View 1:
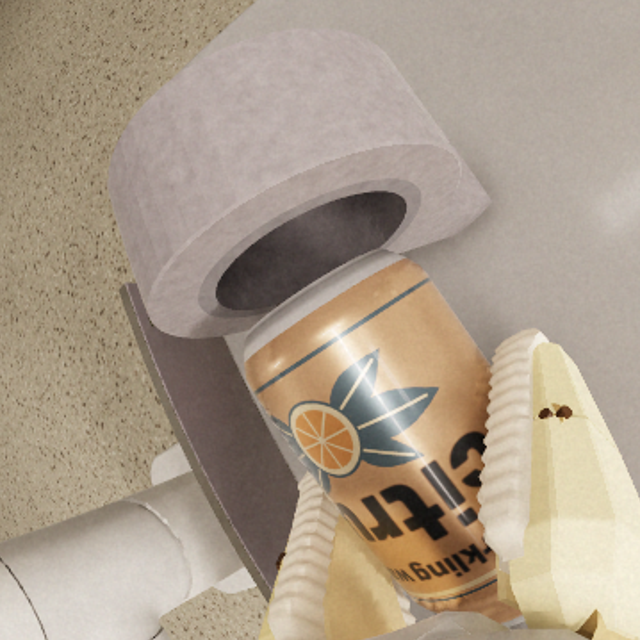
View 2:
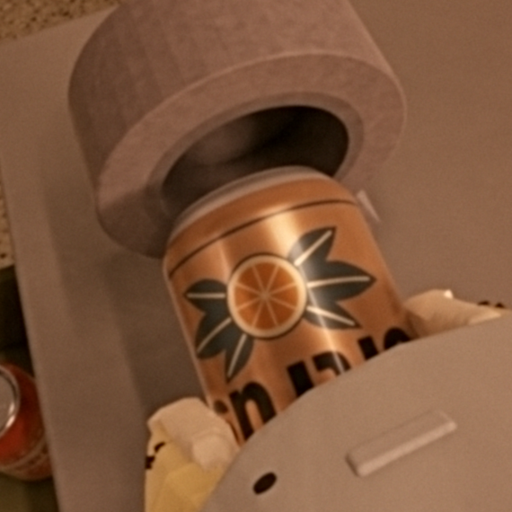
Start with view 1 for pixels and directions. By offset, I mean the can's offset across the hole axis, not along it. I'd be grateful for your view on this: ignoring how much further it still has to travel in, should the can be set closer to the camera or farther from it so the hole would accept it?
closer
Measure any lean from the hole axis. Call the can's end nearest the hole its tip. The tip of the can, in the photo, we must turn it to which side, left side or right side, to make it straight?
right
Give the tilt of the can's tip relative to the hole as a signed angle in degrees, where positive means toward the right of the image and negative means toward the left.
-5.0°
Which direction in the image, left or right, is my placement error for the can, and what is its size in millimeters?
Left, 5.4 mm
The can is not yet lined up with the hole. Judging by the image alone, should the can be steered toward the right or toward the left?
Toward the right
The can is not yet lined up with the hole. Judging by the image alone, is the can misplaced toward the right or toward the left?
Toward the left
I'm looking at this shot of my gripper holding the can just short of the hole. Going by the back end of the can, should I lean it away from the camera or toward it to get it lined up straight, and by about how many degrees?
Toward the camera, 9.0°
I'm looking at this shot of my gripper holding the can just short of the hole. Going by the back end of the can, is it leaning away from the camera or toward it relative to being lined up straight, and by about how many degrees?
Away from the camera, 9.0°
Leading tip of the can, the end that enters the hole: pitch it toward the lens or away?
Away
